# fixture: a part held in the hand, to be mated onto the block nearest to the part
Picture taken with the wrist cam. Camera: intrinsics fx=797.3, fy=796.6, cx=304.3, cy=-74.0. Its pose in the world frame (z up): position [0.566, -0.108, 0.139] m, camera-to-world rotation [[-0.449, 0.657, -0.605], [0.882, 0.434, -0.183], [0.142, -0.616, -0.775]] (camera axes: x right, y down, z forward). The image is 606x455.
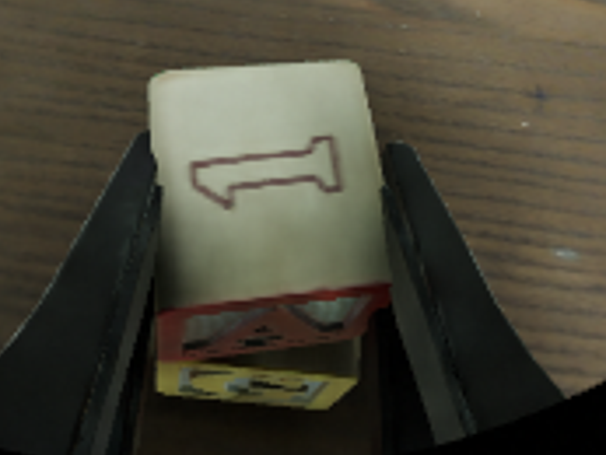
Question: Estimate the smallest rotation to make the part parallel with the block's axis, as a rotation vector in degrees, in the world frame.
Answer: [0, 1, 0]
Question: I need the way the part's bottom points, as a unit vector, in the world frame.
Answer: [0.01, 0.00, -1.00]
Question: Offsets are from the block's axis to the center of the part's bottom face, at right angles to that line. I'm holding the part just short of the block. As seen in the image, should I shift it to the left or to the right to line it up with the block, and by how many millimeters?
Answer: To the right, 3.6 mm
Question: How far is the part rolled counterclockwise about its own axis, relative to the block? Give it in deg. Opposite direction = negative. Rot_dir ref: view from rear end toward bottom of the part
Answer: 12
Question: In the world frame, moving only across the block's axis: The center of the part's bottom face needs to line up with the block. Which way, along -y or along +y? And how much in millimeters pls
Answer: +y, 3.6 mm
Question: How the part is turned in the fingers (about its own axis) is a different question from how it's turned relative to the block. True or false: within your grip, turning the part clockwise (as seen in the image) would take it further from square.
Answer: False
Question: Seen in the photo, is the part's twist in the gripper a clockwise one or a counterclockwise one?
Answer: It's a counterclockwise twist.
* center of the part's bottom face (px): [250, 244]
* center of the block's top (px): [268, 260]
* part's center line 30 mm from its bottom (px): [272, 169]
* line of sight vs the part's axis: 18 degrees
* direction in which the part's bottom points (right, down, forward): [-0.15, 0.62, 0.77]
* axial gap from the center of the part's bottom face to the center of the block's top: 2.0 mm
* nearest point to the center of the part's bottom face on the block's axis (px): [270, 256]
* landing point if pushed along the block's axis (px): [248, 248]
